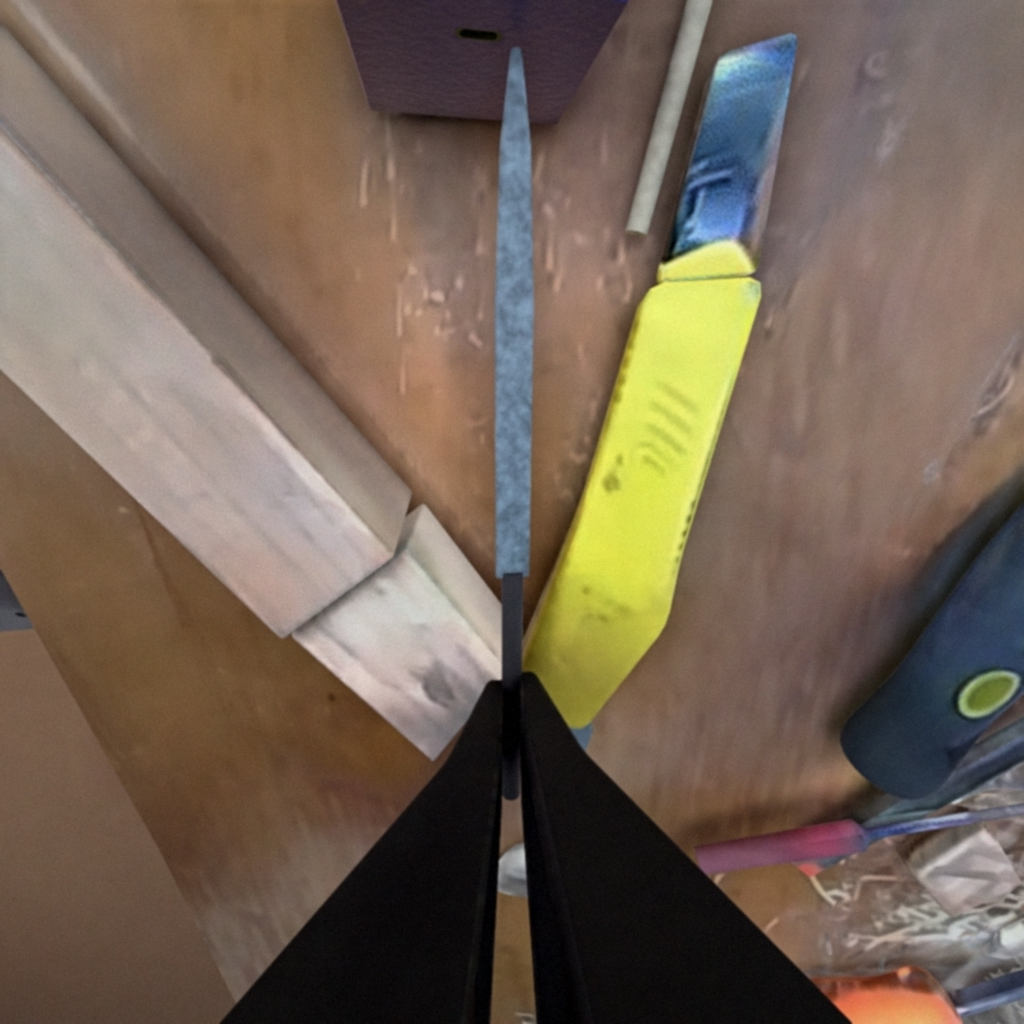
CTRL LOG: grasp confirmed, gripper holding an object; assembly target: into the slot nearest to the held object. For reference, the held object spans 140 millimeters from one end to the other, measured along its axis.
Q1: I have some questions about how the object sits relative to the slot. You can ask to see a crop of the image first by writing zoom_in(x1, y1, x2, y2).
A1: zoom_in(320, 0, 660, 340)
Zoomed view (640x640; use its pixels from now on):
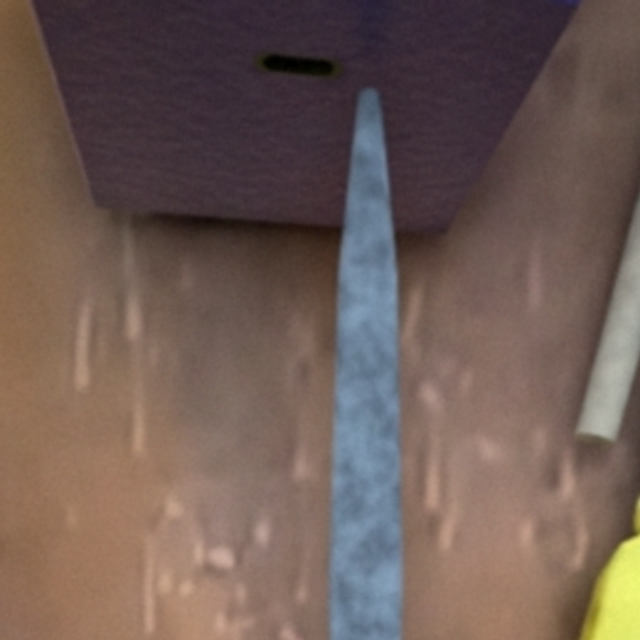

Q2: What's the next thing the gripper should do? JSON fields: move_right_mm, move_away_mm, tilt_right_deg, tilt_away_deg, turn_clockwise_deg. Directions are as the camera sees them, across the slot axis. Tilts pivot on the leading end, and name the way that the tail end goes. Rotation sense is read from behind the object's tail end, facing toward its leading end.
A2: {"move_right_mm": -5.6, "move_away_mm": 0.5, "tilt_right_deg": -1, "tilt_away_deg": 3, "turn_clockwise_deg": 0}

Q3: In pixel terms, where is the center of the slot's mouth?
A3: [298, 65]

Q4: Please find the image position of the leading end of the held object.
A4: [368, 95]

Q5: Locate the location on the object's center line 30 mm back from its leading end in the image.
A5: [366, 513]

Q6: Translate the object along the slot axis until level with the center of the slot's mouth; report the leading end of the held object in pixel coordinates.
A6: [369, 64]
